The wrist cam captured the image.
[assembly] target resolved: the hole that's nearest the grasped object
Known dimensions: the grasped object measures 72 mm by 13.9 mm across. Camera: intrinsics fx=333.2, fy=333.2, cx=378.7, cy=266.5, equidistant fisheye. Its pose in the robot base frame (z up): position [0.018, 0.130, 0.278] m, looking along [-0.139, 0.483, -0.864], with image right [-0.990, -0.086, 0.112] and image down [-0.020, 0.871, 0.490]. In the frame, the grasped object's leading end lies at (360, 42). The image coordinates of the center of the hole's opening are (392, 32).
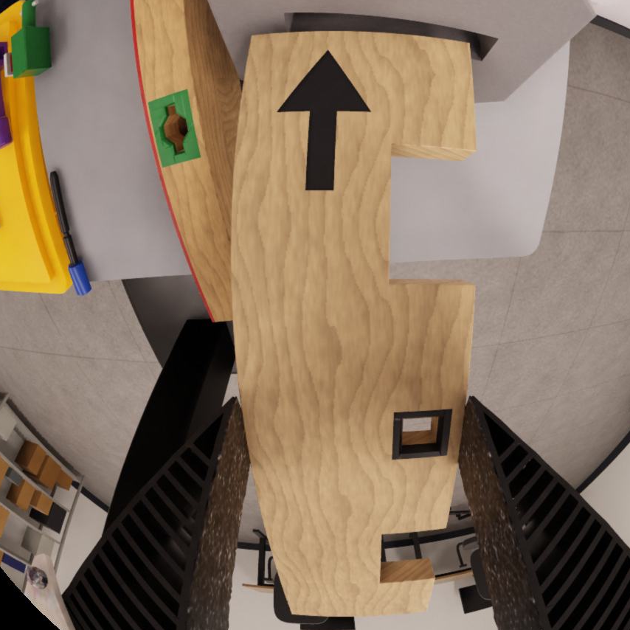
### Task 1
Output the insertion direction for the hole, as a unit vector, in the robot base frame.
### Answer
[0.00, -0.86, -0.51]
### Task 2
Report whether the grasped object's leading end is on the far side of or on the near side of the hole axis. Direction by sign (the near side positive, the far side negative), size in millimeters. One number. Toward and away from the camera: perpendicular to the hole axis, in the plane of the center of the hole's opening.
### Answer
+1
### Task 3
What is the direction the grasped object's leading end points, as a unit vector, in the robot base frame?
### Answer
[0.01, -0.90, -0.43]
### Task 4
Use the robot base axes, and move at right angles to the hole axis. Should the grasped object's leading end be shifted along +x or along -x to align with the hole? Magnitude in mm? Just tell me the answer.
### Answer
-x, 11 mm
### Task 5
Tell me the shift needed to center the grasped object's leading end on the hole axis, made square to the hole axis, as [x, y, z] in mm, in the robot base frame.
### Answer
[-10.9, -0.3, 0.5]
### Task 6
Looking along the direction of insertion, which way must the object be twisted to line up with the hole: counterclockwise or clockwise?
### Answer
clockwise
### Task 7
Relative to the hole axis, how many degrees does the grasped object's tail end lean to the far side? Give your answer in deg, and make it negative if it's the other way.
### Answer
+5.2
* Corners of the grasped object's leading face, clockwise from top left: (251, 34), (469, 42), (457, 61), (260, 55)
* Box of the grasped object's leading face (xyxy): [251, 34, 469, 61]
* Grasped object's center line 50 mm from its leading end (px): (355, 181)
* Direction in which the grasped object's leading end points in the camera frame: [0.02, -1.00, -0.07]
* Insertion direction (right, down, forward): [0.02, -1.00, 0.02]
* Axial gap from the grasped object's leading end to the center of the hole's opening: 6 mm
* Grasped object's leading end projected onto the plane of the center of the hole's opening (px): (361, 30)
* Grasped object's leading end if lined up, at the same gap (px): (392, 44)
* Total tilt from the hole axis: 5.2°
